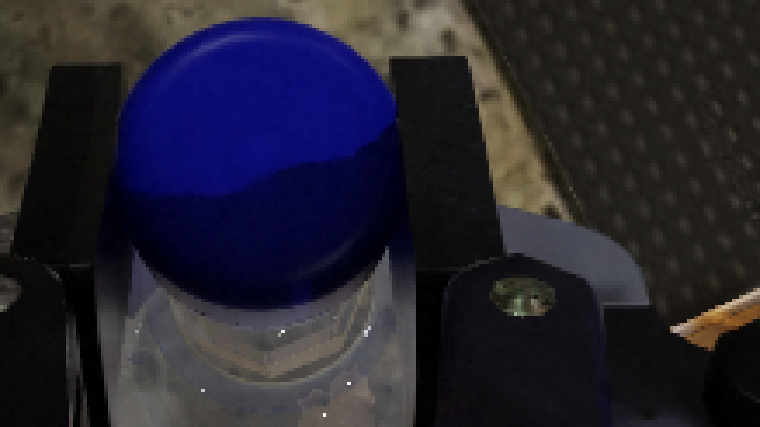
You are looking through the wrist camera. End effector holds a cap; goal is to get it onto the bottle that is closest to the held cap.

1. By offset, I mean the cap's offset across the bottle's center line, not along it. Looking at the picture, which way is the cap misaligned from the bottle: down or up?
Up
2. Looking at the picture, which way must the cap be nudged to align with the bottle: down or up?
Down
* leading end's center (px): (261, 197)
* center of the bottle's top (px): (267, 259)
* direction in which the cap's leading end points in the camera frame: [0.06, 0.18, 0.98]
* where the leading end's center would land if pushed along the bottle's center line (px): (263, 210)
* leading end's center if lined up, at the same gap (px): (265, 248)
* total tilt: 1°
